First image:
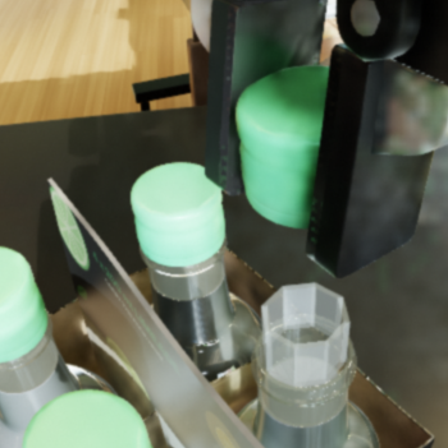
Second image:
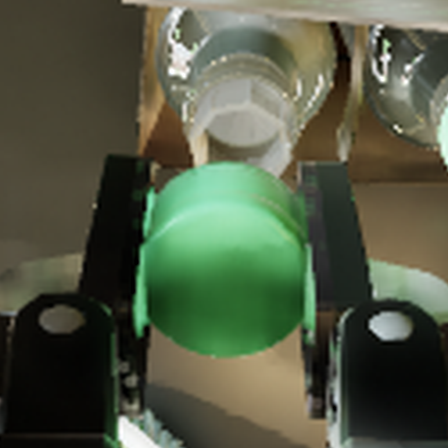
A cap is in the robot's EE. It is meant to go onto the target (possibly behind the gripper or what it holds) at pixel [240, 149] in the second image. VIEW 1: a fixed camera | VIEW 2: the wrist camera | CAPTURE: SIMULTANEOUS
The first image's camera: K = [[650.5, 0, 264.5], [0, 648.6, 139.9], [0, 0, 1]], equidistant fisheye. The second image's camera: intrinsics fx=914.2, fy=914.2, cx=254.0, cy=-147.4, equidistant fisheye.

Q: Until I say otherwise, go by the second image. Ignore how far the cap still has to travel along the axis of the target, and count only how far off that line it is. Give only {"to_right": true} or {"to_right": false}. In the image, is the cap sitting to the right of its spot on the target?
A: {"to_right": false}
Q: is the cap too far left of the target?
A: yes
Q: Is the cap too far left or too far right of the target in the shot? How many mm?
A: Left, 2 mm
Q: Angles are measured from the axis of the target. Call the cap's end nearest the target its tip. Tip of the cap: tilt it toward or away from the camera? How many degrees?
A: Toward, 3°
